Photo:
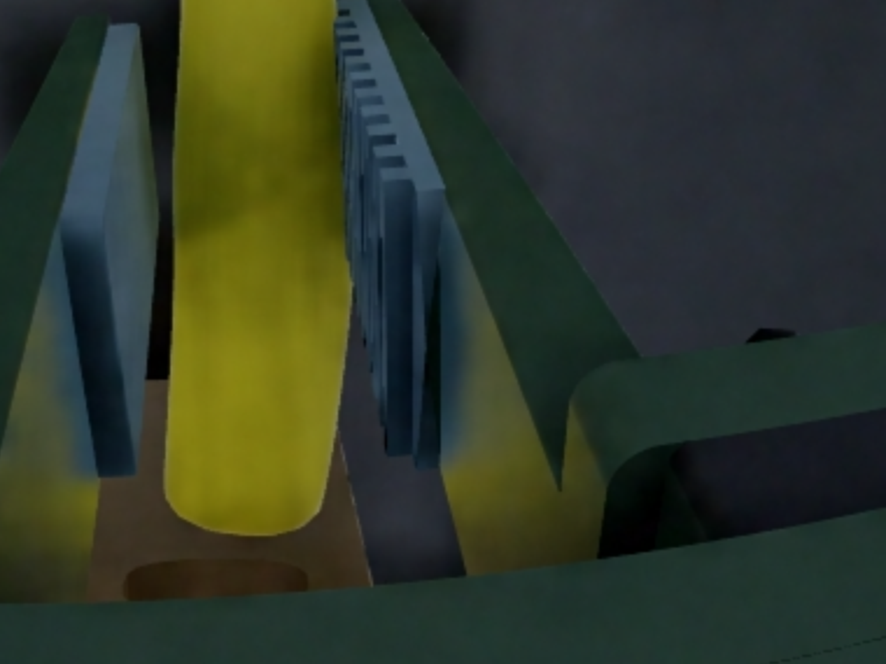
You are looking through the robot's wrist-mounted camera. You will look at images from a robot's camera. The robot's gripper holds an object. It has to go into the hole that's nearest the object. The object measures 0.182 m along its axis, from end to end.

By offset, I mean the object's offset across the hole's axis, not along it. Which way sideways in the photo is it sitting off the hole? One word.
right
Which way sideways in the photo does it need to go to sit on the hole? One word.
left
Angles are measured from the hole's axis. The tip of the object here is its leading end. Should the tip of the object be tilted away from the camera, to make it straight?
No
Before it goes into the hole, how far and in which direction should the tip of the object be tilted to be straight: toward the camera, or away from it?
14° toward the camera
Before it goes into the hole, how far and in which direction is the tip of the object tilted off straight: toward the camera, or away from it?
14° away from the camera
